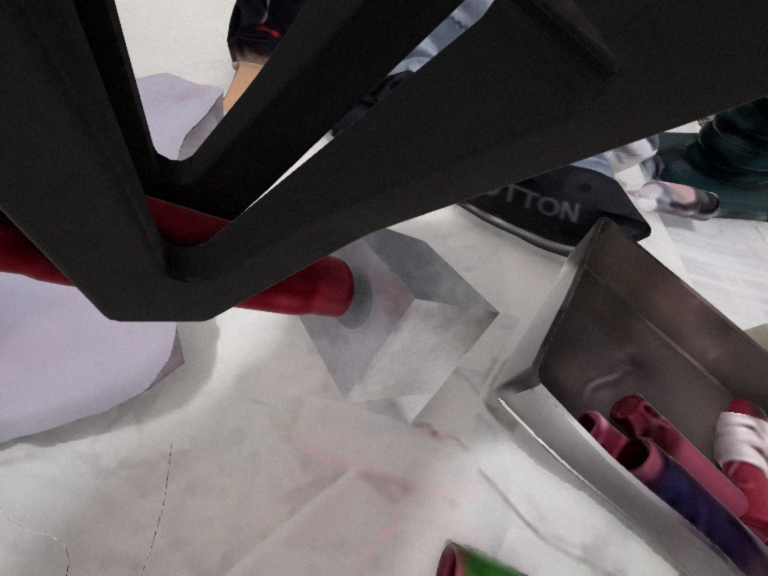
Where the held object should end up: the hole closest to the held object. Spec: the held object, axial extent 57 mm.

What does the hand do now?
Swing the held object's tail end 2° down in the image and 4° away from the camera, pivoting on its leading end. Move the held object 1.3 mm down in the image and 1.6 mm away from the camera. Then guide it straight in.
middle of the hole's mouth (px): [350, 295]
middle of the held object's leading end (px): [334, 286]
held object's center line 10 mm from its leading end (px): [297, 278]
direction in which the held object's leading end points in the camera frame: [0.65, 0.16, 0.74]
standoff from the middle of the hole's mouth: 6.2 mm
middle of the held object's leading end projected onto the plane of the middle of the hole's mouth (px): [355, 290]
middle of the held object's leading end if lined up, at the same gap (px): [329, 292]
